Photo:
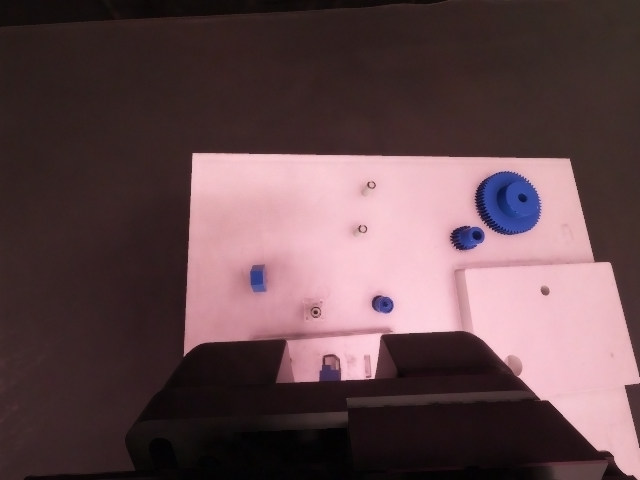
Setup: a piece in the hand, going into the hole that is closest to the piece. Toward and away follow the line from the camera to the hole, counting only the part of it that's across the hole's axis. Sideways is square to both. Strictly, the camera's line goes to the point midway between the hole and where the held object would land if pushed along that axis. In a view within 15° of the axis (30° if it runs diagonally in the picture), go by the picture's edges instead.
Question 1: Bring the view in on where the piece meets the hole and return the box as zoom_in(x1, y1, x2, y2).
zoom_in(270, 310, 370, 410)
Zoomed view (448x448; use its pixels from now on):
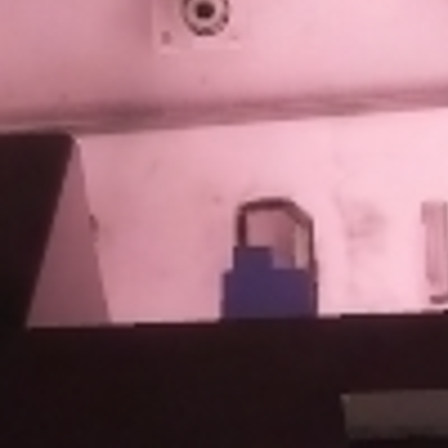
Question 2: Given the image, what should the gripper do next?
Tilt the piece's tail end 9° to the right and 4° toward the viewer, pivoting on its leading end. Shift the piece 4.1 mm to the right and 6.3 mm away from the viewer. Then push it straight in.
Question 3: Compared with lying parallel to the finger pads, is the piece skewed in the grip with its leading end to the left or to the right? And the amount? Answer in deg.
Hard to tell from this view: somewhere between 25° left and 45° right. A closer look or another angle would help.
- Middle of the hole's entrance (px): [277, 267]
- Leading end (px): [265, 305]
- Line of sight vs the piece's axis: 27°
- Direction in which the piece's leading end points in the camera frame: [0.00, 0.05, 1.00]
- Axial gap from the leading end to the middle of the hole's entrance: 27.6 mm
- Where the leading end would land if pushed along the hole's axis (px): [241, 243]
